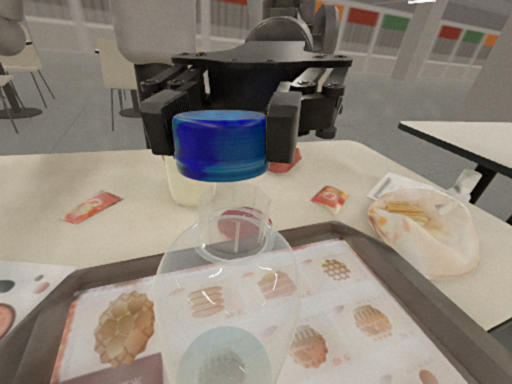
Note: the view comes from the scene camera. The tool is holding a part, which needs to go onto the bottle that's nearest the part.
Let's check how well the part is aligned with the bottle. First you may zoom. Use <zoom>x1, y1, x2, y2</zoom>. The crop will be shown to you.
<zoom>130, 90, 290, 250</zoom>
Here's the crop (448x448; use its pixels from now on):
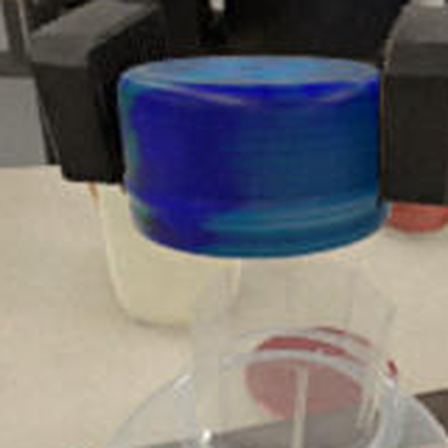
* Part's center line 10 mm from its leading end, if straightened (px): (266, 135)

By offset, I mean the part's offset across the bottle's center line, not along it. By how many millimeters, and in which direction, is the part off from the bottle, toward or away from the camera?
5 mm away from the camera

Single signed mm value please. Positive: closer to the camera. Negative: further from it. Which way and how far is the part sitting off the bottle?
-5
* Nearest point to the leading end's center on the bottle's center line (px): (300, 232)
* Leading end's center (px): (263, 212)

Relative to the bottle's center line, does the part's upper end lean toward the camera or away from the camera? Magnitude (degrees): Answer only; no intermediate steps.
8° away
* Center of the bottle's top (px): (296, 306)
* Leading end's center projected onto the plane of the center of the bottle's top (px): (261, 284)
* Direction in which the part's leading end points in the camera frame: [-0.01, 0.91, 0.42]
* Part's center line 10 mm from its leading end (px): (260, 131)

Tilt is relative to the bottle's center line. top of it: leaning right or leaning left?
left

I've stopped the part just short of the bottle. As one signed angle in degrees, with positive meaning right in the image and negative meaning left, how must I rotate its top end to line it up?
4°
